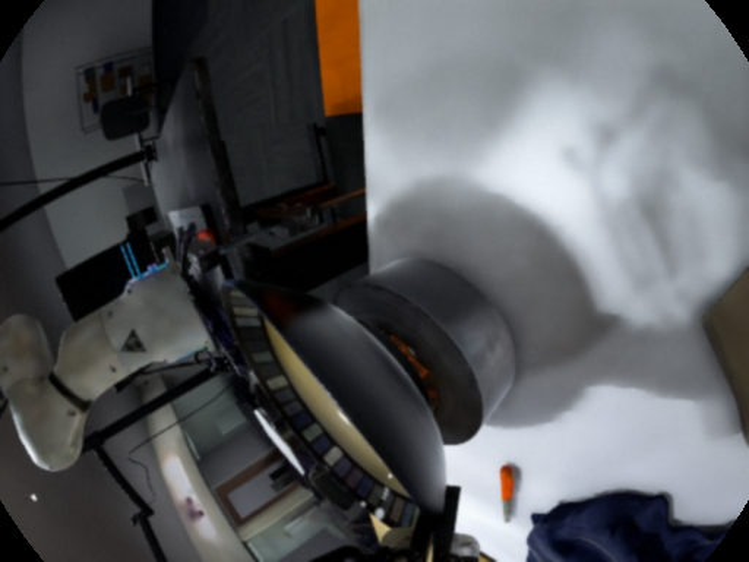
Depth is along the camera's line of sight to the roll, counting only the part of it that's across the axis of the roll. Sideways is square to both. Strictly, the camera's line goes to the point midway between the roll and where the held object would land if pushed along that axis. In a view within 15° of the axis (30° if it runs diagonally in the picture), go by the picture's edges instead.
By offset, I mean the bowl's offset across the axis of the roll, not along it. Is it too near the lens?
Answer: Yes
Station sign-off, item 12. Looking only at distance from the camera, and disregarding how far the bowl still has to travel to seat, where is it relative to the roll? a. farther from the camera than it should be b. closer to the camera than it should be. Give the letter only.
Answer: b
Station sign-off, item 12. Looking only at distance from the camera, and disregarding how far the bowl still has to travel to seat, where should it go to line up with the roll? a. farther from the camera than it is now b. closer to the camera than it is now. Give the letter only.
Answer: a
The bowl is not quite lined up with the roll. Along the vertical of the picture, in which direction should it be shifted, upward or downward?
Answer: Downward
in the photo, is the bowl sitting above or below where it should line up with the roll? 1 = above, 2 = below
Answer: 1
